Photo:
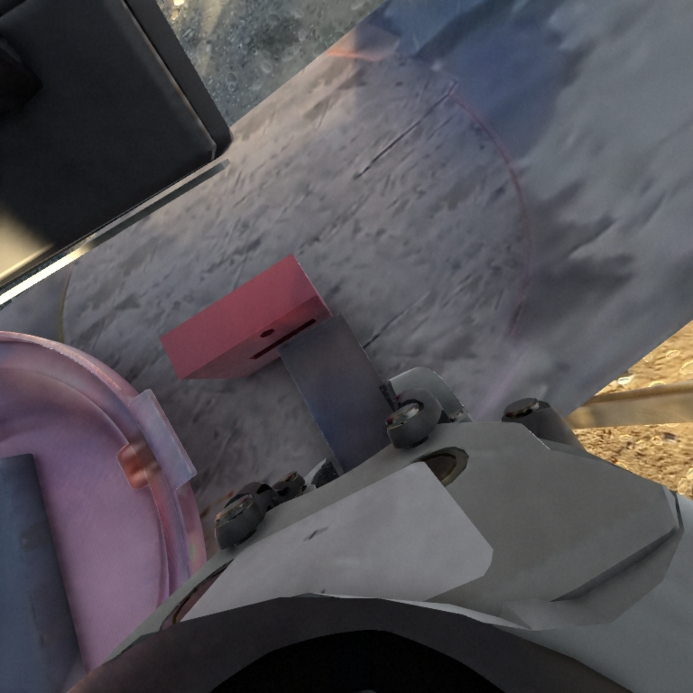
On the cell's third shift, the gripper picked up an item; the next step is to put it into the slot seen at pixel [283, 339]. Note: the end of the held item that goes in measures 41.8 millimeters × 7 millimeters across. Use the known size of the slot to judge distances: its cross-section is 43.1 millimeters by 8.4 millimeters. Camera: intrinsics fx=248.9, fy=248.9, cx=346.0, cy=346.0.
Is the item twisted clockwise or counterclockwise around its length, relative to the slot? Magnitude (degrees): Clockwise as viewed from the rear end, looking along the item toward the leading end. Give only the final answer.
2° clockwise

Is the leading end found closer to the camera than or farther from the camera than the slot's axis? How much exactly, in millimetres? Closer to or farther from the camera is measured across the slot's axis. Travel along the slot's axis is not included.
3.1 mm closer

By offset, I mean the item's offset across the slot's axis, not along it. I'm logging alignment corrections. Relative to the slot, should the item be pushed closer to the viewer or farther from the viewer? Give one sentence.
It should be pushed farther from the viewer.

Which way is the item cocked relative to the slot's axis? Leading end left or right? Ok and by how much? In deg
1° right

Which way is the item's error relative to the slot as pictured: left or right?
Right

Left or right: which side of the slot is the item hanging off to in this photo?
right
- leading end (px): x=308, y=329
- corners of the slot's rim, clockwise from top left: x=248, y=358, x=313, y=318, x=316, y=321, x=255, y=359
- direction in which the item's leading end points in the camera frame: [-0.50, -0.85, 0.14]

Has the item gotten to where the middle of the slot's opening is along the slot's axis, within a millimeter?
no
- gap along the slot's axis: 3.1 mm
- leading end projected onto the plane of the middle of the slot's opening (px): x=306, y=325
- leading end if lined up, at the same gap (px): x=285, y=344
